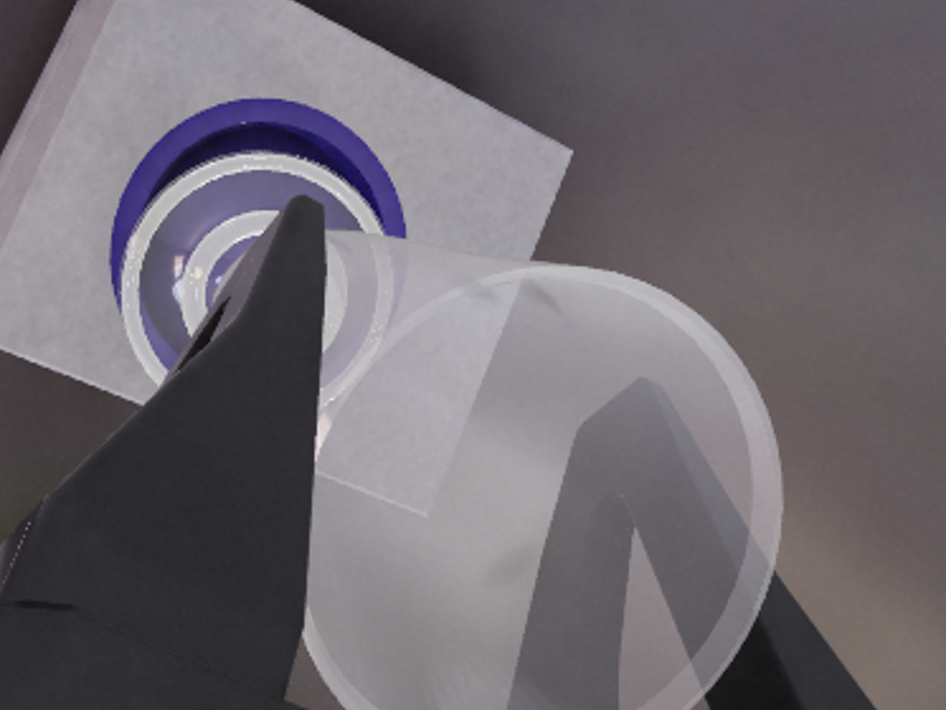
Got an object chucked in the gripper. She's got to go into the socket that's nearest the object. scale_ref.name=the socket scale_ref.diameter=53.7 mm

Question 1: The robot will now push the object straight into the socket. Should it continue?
Not yet. Swing the object's back end 6° toward the top of the picture and 7° to the far side, pivoting on its leading end. Shift the object 7.0 mm toward the top of the picture and 6.0 mm to the far side. Then guide it straight in.
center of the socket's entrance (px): (265, 254)
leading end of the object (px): (259, 289)
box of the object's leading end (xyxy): [117, 150, 393, 425]
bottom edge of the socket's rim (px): (241, 384)
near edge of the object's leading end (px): (120, 263)
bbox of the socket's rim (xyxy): [135, 122, 386, 385]
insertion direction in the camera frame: [-0.41, -0.02, 0.91]
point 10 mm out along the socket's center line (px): (281, 256)
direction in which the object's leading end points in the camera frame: [-0.28, -0.09, 0.96]
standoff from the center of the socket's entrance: 17.7 mm
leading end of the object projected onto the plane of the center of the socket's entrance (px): (231, 283)
